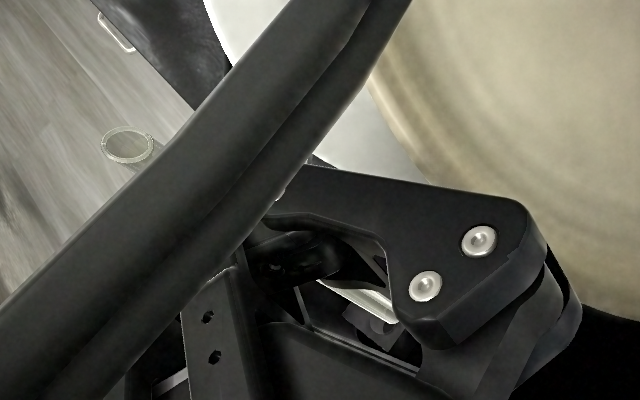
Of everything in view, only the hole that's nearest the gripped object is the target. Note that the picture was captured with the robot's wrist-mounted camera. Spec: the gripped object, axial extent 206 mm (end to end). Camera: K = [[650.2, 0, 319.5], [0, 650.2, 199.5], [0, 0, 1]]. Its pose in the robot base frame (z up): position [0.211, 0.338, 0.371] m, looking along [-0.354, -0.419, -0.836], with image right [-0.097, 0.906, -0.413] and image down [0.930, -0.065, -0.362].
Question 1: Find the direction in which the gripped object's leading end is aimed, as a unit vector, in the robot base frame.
[-0.01, -0.01, -1.00]
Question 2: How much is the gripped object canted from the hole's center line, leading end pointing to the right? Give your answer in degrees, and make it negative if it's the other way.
0
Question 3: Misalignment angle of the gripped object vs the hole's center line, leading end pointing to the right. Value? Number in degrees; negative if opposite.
0
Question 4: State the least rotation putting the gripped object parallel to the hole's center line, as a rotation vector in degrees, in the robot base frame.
[0, -1, 0]
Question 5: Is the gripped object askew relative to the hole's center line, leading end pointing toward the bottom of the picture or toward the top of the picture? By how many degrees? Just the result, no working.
1 degree up
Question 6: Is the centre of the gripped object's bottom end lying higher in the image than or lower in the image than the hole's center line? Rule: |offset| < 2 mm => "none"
none
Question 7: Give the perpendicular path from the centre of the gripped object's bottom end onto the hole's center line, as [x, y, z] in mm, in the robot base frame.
[1.8, -7.8, 0.0]
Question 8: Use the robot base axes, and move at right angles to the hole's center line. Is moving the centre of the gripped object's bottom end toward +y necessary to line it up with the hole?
No
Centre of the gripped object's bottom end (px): (392, 314)
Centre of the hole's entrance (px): (383, 320)
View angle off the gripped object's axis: 21 degrees
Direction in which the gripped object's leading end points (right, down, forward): [0.41, 0.35, 0.84]
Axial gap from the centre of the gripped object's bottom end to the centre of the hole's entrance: 0.76 cm
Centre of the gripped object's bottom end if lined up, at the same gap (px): (378, 317)
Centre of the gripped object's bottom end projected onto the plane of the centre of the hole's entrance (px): (397, 317)
